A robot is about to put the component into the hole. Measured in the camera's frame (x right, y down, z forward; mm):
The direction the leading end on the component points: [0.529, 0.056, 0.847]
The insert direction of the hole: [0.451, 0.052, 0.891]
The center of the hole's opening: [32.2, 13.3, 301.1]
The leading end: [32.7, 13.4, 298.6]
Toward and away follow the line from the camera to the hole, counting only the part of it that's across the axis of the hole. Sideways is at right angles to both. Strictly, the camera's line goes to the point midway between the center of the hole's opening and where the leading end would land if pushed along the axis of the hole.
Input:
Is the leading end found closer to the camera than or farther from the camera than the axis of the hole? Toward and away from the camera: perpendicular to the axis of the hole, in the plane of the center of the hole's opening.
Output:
closer
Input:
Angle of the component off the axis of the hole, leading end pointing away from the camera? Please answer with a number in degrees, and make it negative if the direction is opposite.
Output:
-5
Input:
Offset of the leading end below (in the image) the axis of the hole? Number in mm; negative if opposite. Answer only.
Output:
+0.1
